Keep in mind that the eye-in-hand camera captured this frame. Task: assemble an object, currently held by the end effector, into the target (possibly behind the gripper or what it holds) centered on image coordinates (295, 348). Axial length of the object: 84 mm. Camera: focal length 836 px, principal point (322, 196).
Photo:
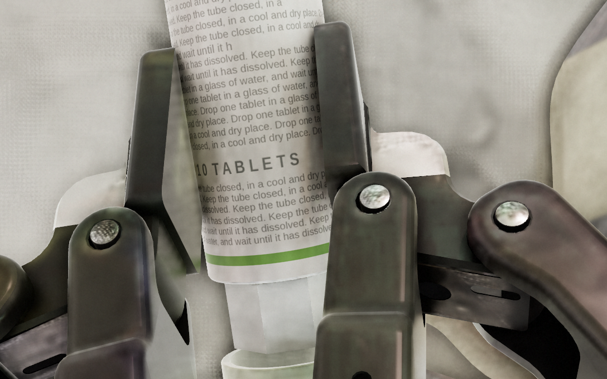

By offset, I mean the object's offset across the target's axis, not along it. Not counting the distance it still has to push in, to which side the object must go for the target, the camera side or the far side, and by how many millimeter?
To the camera side, 2.4 mm.

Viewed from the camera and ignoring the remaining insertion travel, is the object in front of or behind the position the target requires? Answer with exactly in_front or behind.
behind

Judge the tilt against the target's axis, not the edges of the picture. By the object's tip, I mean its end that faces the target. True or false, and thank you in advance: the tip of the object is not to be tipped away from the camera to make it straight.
True

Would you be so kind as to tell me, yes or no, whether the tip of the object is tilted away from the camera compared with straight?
Yes
